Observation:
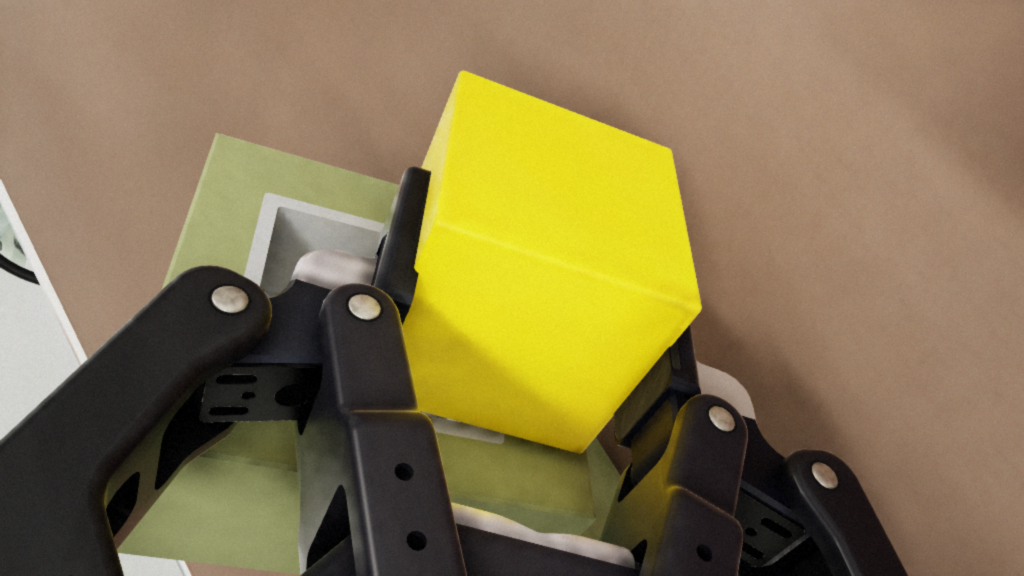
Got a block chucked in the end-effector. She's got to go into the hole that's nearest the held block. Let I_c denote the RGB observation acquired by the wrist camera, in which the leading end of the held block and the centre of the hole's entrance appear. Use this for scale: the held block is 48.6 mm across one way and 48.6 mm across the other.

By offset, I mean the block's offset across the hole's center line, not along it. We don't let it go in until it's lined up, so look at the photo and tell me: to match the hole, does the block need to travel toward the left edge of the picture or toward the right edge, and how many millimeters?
Toward the left edge, 23.6 mm
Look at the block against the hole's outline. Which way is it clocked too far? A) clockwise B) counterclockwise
A
